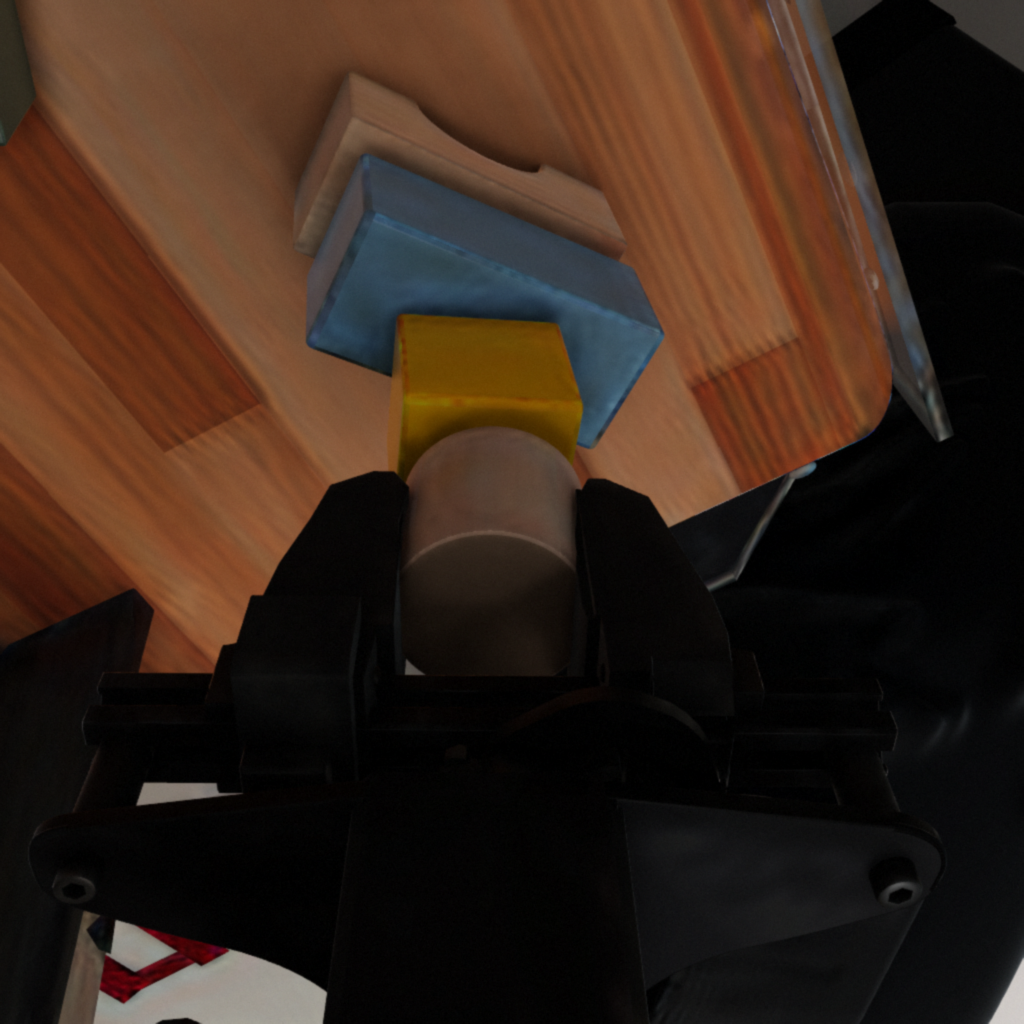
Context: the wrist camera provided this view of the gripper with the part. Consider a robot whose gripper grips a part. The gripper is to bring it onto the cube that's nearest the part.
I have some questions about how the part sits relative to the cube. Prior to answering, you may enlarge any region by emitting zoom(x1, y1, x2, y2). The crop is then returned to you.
zoom(280, 350, 620, 690)
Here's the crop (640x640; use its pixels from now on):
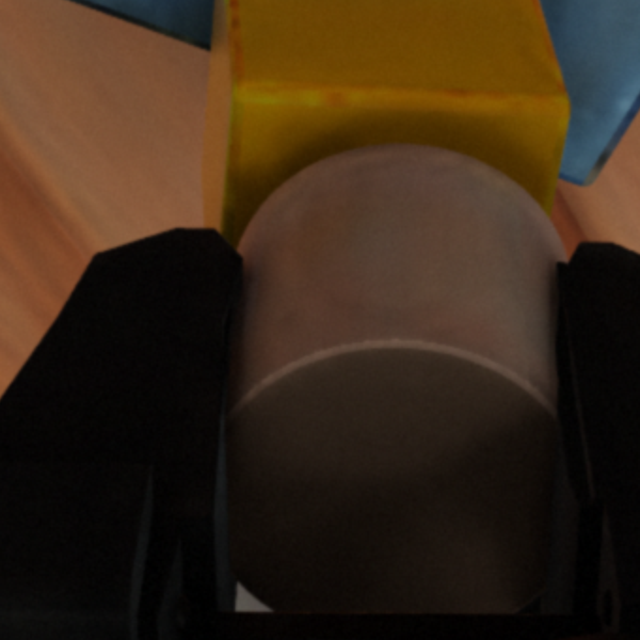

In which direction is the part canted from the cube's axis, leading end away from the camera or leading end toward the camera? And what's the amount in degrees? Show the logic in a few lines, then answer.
Leading end at (401, 287)
30 mm back along its center line: (399, 503)
If it were straight, that would be at (444, 523)
The difference has a component of 25.0 px toward the camera
At about 9.78 px/mm, that's 25.0 / 9.78 = 2.6 mm
Its rear end leans asin(2.6 / 30) = 5° that way, so its leading end points away from the camera
Answer: Away, 5°

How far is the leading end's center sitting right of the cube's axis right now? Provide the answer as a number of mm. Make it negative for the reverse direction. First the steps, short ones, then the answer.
Leading end at (401, 287), cube at (387, 232)
Gap along the axis ≈ 8.1 mm
Pushed straight on, it lands at (391, 232)
Its miss has a component of 3.4 px right
Scale that way ≈ 11.25 px/mm
Offset = 3.4 / 11.25 = 0.3 mm
Answer: +0.3

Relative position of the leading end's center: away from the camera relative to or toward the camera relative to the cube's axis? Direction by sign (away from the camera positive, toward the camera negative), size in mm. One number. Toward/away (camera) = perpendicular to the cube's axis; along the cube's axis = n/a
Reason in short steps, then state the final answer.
Leading end at (401, 287), cube at (387, 232)
Gap along the axis ≈ 8.1 mm
Pushed straight on, it lands at (391, 232)
Its miss has a component of 1.5 px away from the camera
Scale that way ≈ 9.14 px/mm
Offset = 1.5 / 9.14 = 0.2 mm
Answer: +0.2

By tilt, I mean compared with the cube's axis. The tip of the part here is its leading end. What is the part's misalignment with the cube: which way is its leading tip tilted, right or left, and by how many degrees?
Right, 6 degrees
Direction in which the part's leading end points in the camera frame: [-0.01, -0.55, 0.84]
